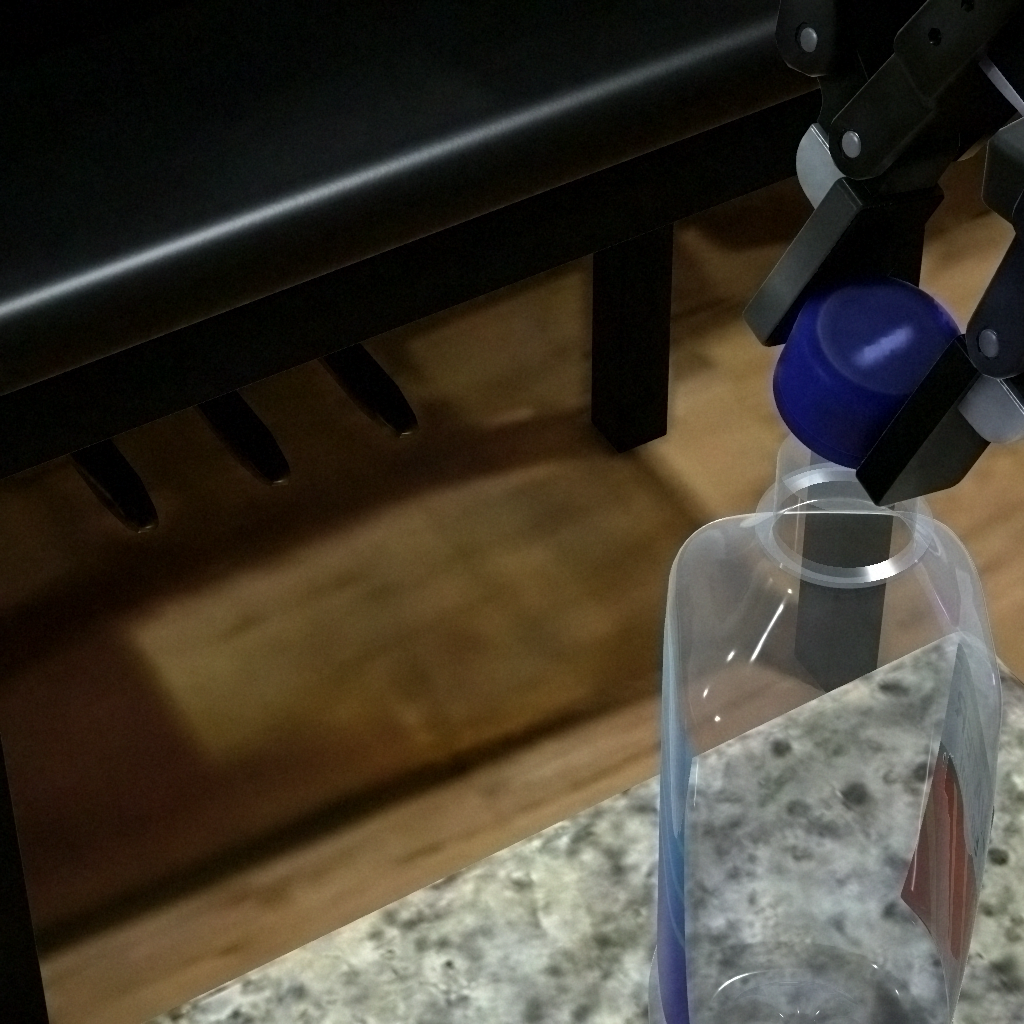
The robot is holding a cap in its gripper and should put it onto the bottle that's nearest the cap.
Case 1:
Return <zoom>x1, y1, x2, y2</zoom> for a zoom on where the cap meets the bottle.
<zoom>610, 280, 990, 660</zoom>
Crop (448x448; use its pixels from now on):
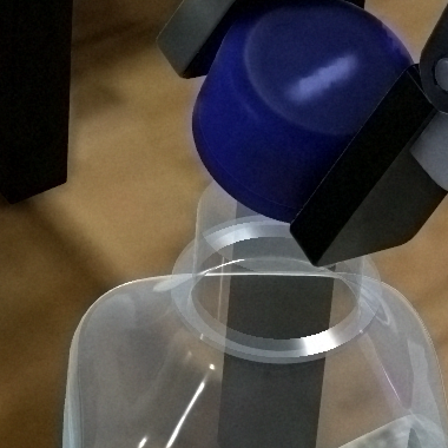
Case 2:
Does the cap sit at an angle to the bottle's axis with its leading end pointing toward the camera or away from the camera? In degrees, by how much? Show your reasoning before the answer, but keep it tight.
Leading end at [292, 140]
10 mm back along its center line: [311, 101]
If it were straight, that would be at [297, 90]
The difference has a component of 7.8 px toward the camera
At about 4.62 px/mm, that's 7.8 / 4.62 = 1.7 mm
Its top leans asin(1.7 / 10) = 10° that way, so its leading end points away from the camera
=> 10° away
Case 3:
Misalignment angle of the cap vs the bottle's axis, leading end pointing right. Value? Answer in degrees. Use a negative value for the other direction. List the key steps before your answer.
Leading end at [292, 140]
10 mm back along its center line: [311, 101]
If it were straight, that would be at [297, 90]
The difference has a component of 14.5 px right
At about 6.91 px/mm, that's 14.5 / 6.91 = 2.1 mm
Its top leans asin(2.1 / 10) = 12° that way, so its leading end points left
=> -12
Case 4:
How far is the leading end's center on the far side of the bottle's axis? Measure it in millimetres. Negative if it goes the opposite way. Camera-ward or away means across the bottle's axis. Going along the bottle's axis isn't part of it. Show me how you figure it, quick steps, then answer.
Leading end at [292, 140], bottle at [282, 215]
Gap along the axis ≈ 12.2 mm
Pushed straight on, it lands at [287, 199]
Its miss has a component of 15.6 px away from the camera
Scale that way ≈ 4.64 px/mm
Offset = 15.6 / 4.64 = 3.4 mm
=> 3.4
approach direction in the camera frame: [0.01, 0.71, 0.71]
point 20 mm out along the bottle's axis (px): [291, 116]
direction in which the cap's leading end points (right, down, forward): [-0.18, 0.54, 0.82]
